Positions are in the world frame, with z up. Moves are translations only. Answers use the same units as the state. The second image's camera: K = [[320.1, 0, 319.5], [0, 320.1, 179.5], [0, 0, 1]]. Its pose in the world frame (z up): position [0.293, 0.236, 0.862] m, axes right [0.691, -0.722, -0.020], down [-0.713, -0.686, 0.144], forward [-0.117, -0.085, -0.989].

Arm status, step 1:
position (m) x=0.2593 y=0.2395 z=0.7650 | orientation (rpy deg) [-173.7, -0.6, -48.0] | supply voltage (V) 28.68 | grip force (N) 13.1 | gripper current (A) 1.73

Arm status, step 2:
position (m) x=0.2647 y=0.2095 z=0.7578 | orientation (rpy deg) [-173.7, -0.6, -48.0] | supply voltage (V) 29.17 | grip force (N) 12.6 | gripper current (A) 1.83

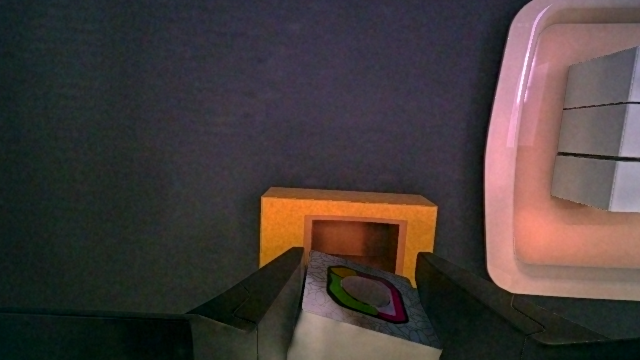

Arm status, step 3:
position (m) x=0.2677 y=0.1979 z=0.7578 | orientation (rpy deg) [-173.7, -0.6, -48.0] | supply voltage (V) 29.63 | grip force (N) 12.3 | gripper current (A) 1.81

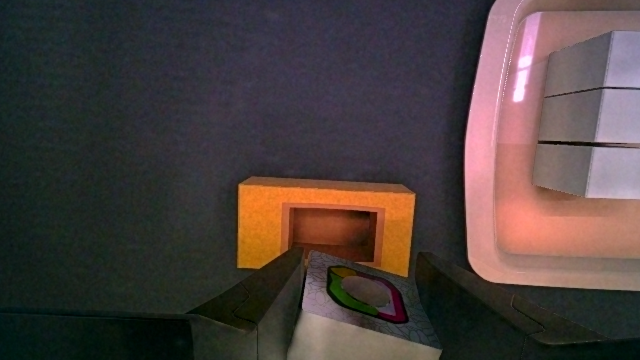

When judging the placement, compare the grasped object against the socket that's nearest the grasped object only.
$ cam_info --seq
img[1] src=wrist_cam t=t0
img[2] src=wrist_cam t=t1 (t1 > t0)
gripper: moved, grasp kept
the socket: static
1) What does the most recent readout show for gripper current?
1.81 A

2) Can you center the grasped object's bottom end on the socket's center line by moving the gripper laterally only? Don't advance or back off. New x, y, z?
x=0.2703 y=0.2093 z=0.7578

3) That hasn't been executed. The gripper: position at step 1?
x=0.2593 y=0.2395 z=0.7650

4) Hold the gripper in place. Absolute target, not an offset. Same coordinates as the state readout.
x=0.2677 y=0.1979 z=0.7578
